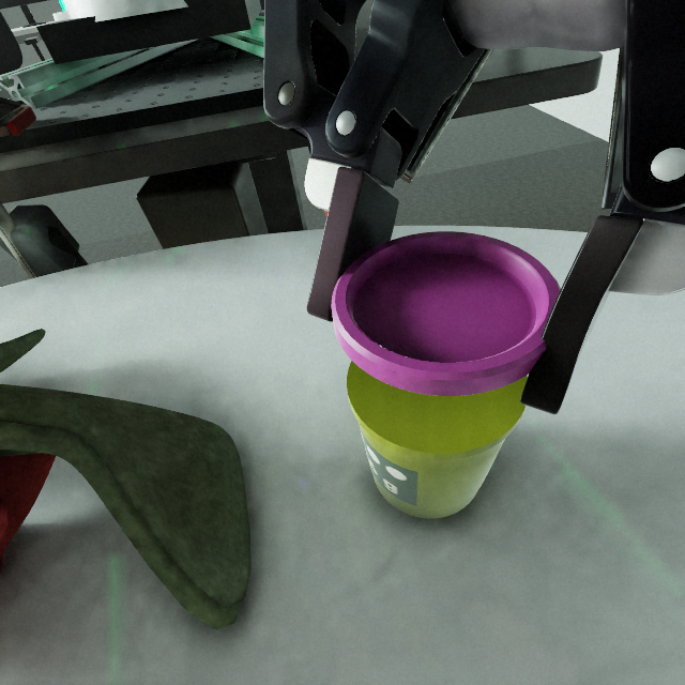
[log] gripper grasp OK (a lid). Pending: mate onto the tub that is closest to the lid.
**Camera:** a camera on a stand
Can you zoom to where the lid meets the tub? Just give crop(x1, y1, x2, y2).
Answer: crop(340, 210, 650, 520)
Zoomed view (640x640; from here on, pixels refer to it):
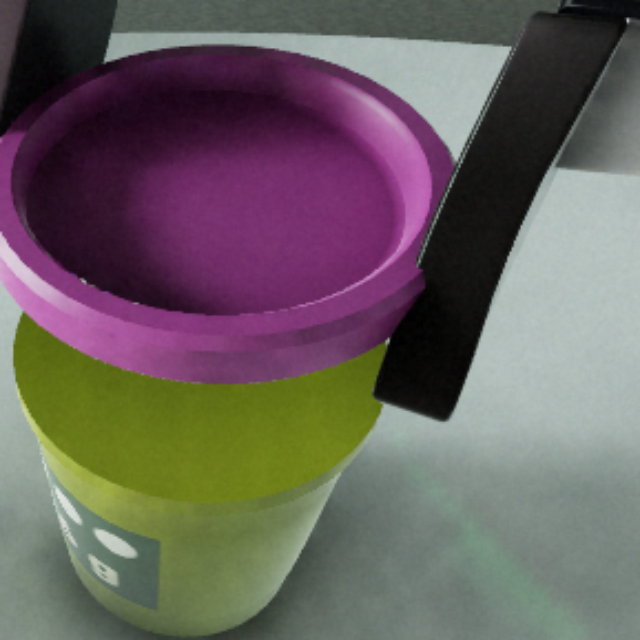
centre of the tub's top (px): (193, 340)

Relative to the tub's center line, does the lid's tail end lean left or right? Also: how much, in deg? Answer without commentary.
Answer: right, 1°

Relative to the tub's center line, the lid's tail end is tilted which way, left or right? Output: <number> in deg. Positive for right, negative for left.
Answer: 1
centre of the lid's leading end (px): (206, 208)
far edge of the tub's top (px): (198, 221)

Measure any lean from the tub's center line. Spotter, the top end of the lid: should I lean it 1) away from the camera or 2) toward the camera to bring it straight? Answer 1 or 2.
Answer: 1

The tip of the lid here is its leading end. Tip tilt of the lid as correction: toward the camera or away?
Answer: As correction, the tip should be tilted 2° toward the camera.

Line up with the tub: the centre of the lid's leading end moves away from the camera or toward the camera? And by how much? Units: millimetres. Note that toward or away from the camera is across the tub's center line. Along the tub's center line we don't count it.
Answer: toward, 2.1 mm

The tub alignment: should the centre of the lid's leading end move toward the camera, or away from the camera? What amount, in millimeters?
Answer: toward, 2.1 mm
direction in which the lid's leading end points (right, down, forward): [0.12, 0.70, 0.71]
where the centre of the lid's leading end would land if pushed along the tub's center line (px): (200, 329)
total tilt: 2°
